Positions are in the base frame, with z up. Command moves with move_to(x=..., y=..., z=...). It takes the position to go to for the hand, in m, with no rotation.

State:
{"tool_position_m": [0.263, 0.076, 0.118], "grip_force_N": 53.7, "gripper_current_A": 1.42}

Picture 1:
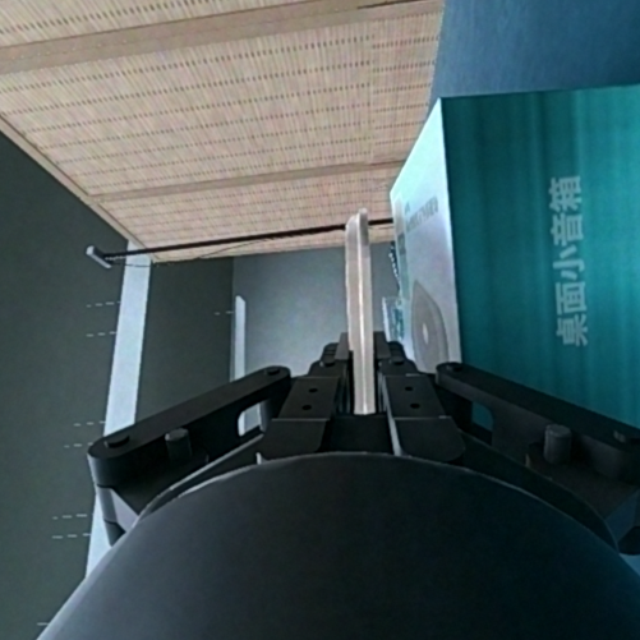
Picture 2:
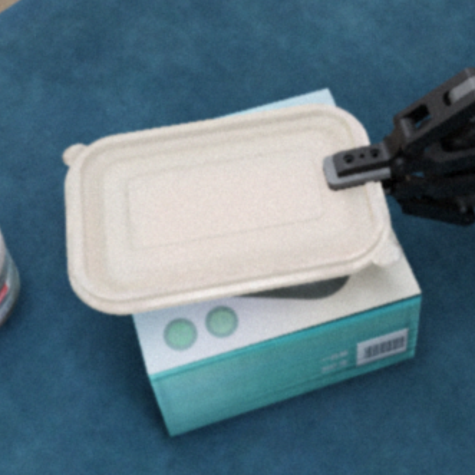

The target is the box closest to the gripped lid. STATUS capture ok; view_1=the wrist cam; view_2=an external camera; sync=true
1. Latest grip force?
53.7 N
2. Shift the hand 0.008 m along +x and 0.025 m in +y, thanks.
move_to(x=0.271, y=0.101, z=0.118)
